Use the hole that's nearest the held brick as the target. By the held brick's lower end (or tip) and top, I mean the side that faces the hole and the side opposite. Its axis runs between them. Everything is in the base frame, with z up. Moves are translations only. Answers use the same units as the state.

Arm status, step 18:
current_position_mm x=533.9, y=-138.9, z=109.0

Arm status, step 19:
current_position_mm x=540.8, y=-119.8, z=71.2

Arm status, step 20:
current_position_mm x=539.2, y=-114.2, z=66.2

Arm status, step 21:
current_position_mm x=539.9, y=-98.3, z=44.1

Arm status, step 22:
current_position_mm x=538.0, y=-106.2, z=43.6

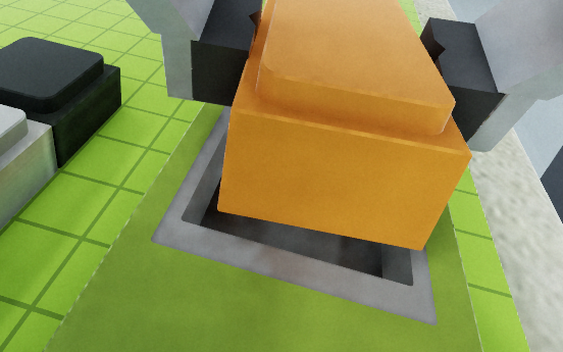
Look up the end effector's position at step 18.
x=533.9, y=-138.9, z=109.0

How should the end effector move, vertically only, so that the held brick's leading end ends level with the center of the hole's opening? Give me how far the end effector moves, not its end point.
x=0.0, y=0.0, z=-2.5
